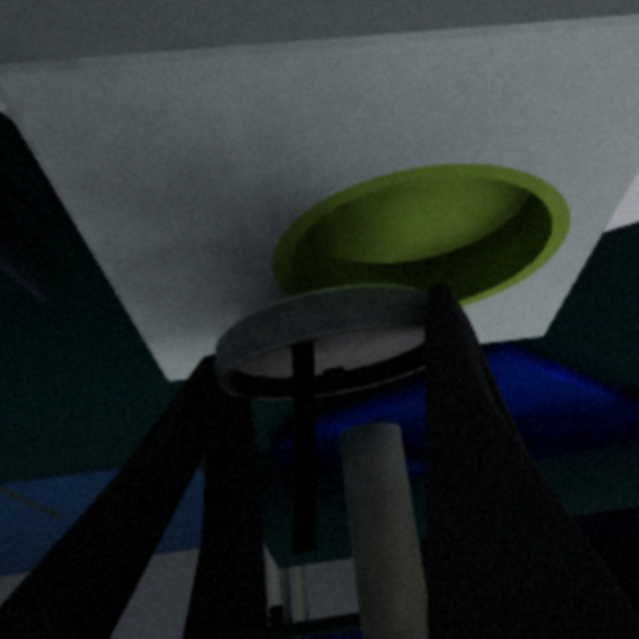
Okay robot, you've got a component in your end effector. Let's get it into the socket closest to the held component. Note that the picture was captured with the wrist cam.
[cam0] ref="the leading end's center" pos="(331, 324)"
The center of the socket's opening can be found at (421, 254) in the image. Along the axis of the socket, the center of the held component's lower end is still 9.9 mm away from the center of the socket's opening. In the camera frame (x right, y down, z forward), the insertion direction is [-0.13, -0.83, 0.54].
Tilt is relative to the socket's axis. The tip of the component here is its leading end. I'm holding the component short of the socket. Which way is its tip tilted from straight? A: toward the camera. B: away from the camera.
A
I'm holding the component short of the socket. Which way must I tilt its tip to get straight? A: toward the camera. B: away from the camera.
B
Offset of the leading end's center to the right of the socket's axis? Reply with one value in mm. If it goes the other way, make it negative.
-20.5
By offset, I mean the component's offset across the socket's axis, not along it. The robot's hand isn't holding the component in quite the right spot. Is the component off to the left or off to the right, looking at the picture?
It's off to the left.
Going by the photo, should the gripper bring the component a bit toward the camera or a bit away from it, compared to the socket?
A bit toward the camera, 5.2 mm.
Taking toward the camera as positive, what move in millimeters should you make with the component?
5.2 mm
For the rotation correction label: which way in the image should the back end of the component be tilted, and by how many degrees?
Left, 2°
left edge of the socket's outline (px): (292, 274)
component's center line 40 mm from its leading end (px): (367, 534)
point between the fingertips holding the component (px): (333, 337)
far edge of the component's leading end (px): (342, 352)
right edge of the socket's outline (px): (551, 233)
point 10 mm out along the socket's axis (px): (430, 297)
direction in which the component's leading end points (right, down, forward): [-0.18, -0.88, 0.43]
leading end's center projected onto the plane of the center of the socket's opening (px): (326, 281)
